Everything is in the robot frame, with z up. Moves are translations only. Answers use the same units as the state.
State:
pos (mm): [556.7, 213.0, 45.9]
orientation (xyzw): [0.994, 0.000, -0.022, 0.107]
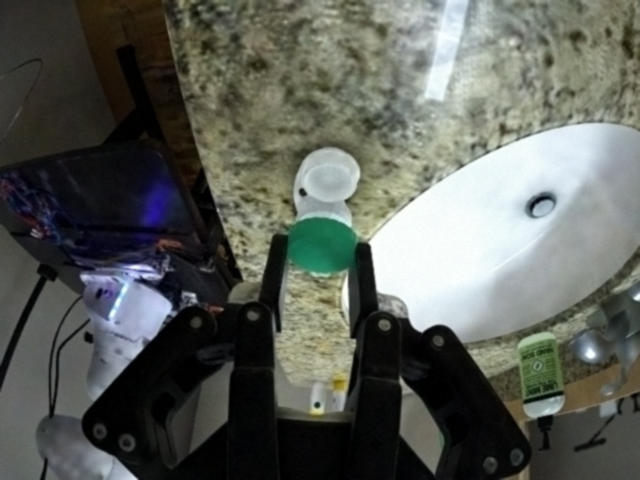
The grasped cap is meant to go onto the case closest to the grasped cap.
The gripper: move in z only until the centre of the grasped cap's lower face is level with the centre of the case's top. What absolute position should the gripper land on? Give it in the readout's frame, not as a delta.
[556.7, 213.0, 17.9]
